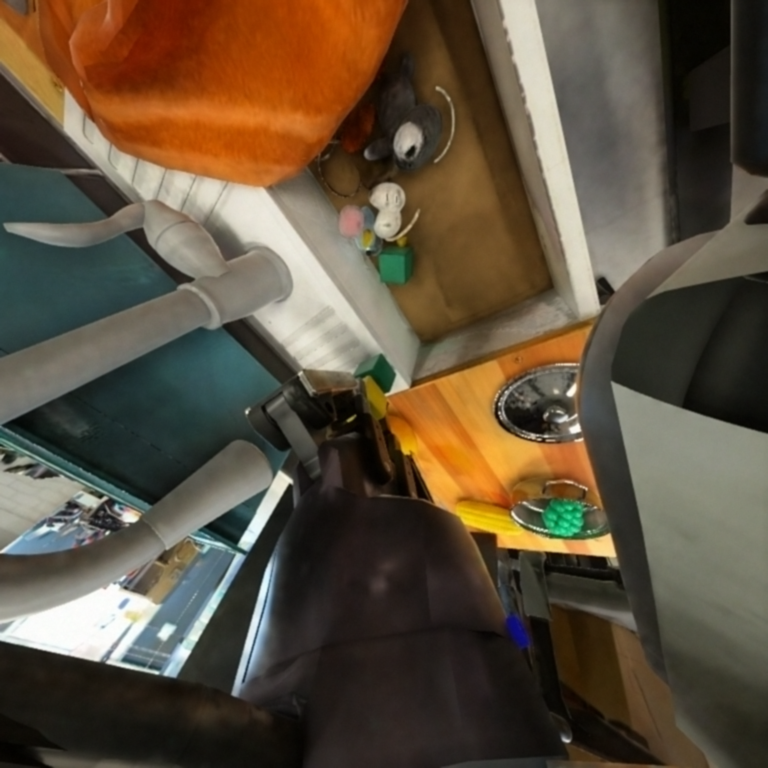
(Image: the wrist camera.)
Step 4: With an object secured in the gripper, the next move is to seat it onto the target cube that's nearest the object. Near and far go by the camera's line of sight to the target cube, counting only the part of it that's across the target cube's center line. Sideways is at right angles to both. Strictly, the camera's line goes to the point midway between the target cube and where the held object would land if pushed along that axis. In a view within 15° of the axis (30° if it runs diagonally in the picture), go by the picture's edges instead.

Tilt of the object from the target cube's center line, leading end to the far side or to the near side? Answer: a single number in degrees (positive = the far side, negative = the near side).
13
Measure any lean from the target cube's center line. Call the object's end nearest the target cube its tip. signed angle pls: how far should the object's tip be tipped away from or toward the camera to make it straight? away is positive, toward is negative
-13°
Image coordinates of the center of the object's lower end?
[365, 393]
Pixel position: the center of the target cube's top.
[369, 386]
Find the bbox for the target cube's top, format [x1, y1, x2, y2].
[349, 369, 390, 400]
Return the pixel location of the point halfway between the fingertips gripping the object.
[365, 399]
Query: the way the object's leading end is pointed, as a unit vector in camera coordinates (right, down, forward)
[0.08, -0.52, 0.85]
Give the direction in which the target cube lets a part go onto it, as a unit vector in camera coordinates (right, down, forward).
[0.28, -0.63, 0.72]
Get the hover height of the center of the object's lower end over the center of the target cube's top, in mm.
10.8
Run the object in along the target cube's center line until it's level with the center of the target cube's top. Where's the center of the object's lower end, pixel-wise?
[369, 386]
